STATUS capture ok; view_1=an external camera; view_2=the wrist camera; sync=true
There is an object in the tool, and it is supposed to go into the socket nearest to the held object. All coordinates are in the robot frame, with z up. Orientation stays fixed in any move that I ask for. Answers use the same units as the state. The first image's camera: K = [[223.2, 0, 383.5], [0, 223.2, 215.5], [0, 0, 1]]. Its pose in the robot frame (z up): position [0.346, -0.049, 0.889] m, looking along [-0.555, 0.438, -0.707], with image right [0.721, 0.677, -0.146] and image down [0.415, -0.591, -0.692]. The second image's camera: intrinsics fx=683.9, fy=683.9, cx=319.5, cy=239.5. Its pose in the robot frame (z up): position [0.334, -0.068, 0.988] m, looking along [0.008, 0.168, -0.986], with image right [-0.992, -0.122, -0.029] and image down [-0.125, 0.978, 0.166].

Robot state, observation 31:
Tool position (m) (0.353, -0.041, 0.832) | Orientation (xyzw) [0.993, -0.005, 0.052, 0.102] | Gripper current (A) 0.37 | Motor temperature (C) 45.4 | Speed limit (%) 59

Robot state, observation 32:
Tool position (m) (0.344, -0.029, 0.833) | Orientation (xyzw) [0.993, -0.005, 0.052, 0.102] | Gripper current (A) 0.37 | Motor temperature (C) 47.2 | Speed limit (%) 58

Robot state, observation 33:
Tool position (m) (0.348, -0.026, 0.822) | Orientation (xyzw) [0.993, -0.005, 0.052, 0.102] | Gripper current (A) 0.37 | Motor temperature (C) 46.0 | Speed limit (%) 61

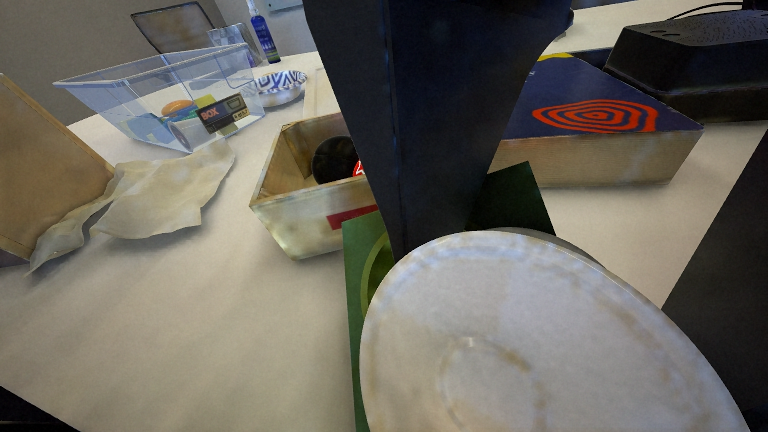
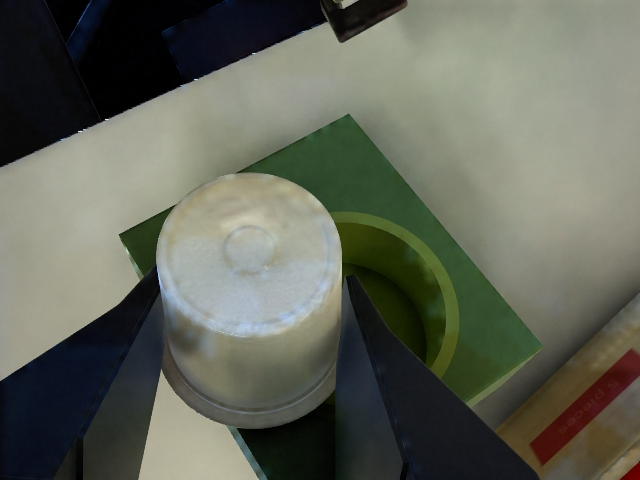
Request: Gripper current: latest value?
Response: 0.37 A
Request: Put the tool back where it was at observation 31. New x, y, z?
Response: (0.353, -0.041, 0.832)
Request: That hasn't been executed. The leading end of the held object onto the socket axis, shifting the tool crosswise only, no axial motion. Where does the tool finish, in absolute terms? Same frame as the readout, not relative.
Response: (0.325, -0.034, 0.816)
